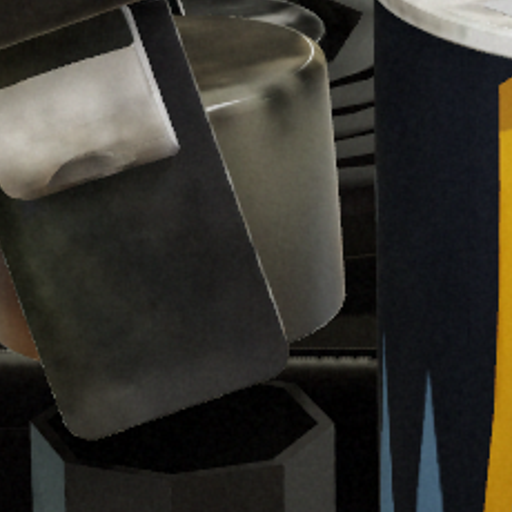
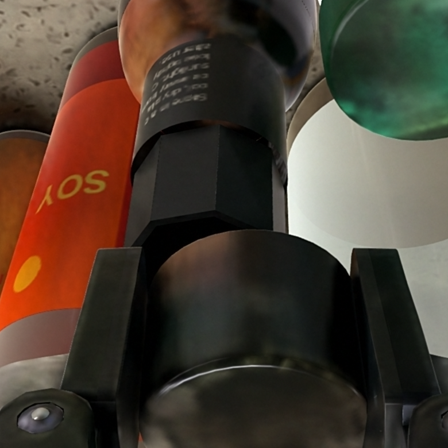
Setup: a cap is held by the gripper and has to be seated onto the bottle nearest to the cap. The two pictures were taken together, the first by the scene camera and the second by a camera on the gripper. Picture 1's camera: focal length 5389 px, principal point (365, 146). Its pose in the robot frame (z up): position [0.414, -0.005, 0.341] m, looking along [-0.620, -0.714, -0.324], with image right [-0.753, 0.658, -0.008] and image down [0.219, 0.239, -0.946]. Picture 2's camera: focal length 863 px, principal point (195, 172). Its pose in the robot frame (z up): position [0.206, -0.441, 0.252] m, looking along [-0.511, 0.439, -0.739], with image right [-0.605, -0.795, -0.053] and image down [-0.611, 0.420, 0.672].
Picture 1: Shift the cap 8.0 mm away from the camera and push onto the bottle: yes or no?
No. That move goes the wrong way. Swing the cap's rear end 3 degrees right, pivoting on its leading end. Shift the cap 8.0 mm towards the camera. Then guide it straight on.
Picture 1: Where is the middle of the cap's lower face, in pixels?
(167, 313)
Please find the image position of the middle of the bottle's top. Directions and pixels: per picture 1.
(180, 422)
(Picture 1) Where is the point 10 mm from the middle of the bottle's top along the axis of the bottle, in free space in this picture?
(177, 322)
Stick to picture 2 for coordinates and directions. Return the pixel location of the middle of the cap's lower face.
(251, 303)
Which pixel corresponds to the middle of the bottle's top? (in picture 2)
(204, 267)
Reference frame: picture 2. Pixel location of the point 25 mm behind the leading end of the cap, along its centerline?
(254, 437)
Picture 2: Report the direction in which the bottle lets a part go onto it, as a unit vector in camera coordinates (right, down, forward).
[0.05, -0.67, 0.74]
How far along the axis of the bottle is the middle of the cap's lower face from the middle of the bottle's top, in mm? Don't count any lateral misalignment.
7.9 mm
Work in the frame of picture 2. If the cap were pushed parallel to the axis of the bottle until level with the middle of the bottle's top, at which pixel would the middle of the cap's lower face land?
(251, 266)
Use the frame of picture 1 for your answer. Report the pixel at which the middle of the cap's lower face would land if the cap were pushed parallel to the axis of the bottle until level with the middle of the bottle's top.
(169, 391)
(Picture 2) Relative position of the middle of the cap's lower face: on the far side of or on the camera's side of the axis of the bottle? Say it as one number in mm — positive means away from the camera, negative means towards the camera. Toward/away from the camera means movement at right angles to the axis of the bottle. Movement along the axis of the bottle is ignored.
-0.7
